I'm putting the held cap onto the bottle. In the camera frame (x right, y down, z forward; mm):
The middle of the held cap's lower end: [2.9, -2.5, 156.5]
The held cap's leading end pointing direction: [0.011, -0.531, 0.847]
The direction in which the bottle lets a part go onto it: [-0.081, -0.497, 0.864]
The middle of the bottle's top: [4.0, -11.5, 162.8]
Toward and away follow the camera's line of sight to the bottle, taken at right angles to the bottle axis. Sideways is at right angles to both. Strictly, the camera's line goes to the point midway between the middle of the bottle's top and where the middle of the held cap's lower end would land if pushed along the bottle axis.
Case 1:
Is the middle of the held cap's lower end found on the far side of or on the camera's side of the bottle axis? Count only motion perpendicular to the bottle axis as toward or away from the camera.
far side
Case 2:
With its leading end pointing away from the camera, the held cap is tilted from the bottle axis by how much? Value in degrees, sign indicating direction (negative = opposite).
-1
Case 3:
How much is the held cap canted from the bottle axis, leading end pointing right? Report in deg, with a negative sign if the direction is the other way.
6
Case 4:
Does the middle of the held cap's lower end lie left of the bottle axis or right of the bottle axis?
left
